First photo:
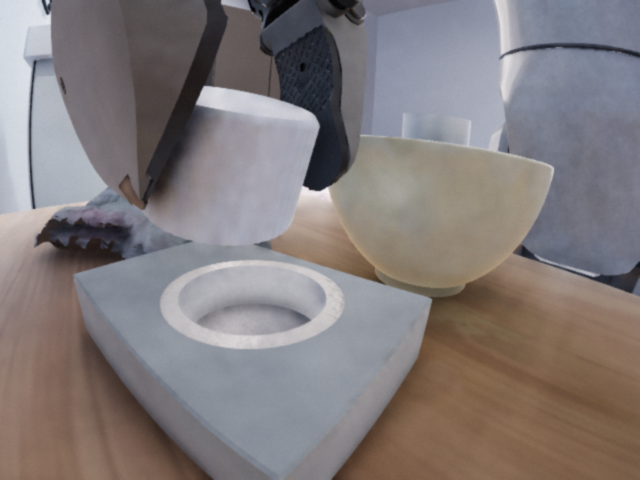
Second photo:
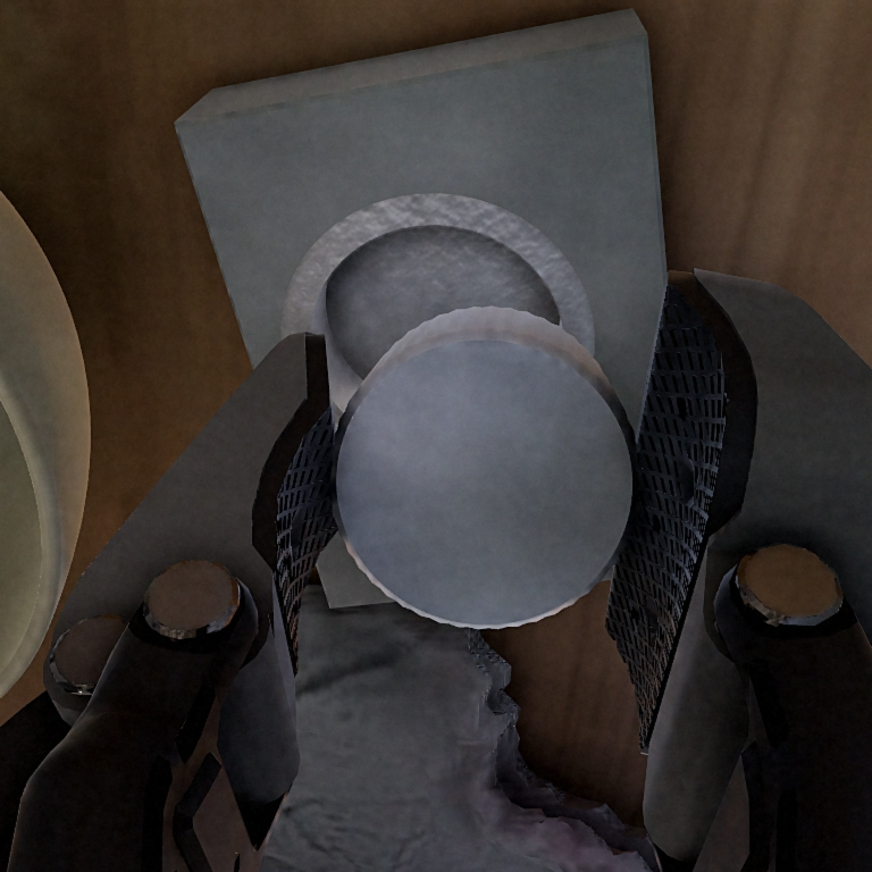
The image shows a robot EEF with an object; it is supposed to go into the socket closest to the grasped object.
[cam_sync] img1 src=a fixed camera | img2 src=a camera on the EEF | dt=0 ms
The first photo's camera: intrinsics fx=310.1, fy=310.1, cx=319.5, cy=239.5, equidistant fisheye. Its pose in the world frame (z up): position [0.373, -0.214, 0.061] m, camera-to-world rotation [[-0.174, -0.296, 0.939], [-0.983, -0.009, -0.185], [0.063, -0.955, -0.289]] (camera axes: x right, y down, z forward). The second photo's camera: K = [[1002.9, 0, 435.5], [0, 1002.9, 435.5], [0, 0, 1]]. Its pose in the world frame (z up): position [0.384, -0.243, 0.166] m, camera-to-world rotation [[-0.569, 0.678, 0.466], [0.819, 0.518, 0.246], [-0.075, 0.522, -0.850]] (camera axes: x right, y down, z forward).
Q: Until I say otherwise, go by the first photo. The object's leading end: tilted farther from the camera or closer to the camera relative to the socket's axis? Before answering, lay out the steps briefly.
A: If it were straight, the object would be seen about 80° from end-on
It's seen about 64° from end-on
Its rear end leans 80 - 64 = 16° closer to the camera, so its leading end points farther from the camera
=> farther

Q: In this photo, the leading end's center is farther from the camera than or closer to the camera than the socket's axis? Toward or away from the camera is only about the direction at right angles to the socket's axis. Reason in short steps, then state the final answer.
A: The first photo: leading end at [217, 200], socket at [252, 293]
The second photo: leading end at [487, 438], socket at [436, 346]
Let g be the gap along the axis, d the offset away from the first photo's camera, and s the offset to the right in the first photo
s ≈ -8.3 mm
In the first photo it looks 21.3 mm out along the axis: 0.89 g + 0.45 d + 0.02 s = 21.3
In the second photo it looks 11.3 mm out along the axis: 0.45 g + 0.83 d - 0.32 s = 11.3
Solving: g = 26.0 mm, d = -3.7 mm
=> closer

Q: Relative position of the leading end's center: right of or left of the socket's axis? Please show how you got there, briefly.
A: Leading end at [217, 200], socket at [252, 293]
Gap along the axis ≈ 26.0 mm
Pushed straight in, it lands at [221, 300]
Its miss has a component of 30.7 px left
Scale that way ≈ 3.72 px/mm
Offset = 30.7 / 3.72 = 8.3 mm
=> left

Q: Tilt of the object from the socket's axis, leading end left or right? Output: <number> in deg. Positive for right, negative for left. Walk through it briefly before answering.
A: Leading end at [217, 200]
20 mm back along its center line: [232, 116]
If it were straight, that would be at [219, 114]
The difference has a component of 13.9 px right
At about 4.54 px/mm, that's 13.9 / 4.54 = 3.1 mm
Its rear end leans asin(3.1 / 20) = 9° that way, so its leading end points left
=> -9
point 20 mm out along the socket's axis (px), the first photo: [251, 221]
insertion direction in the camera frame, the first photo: [-0.06, 0.96, 0.29]
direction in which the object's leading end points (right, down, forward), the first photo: [-0.28, 0.83, 0.48]
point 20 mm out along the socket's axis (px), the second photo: [425, 409]
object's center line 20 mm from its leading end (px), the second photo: [483, 477]
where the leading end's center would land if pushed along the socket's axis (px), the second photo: [492, 353]

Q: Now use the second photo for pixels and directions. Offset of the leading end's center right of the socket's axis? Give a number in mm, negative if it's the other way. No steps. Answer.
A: 9.0
